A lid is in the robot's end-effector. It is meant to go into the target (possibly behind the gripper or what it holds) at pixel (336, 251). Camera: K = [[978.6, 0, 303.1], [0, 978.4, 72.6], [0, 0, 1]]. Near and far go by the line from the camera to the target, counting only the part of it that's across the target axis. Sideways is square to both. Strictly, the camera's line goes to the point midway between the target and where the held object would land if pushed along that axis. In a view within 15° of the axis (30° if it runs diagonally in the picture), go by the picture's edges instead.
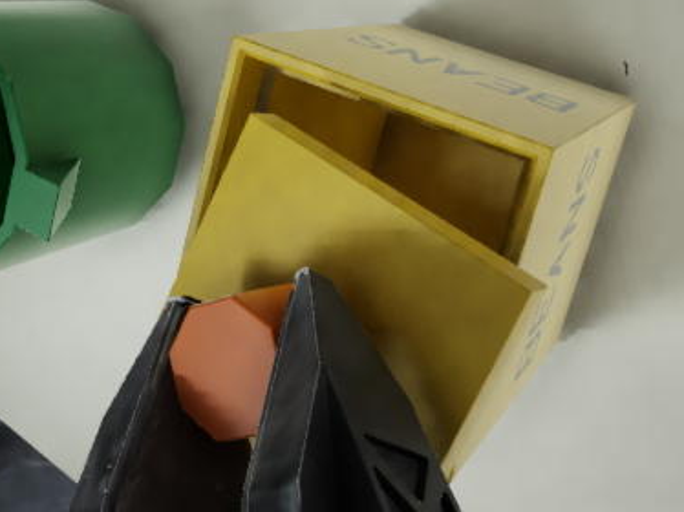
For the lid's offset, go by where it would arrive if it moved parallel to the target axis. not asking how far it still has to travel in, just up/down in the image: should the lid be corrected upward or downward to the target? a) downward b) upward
b
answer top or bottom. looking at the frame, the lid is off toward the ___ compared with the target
bottom
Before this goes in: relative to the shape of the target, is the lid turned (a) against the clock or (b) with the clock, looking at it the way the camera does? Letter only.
b
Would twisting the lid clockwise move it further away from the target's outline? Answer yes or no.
Yes
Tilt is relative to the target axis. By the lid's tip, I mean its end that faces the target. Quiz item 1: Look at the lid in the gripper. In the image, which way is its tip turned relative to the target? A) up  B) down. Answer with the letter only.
B
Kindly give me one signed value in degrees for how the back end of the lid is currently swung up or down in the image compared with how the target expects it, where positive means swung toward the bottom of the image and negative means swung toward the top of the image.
-9.5°
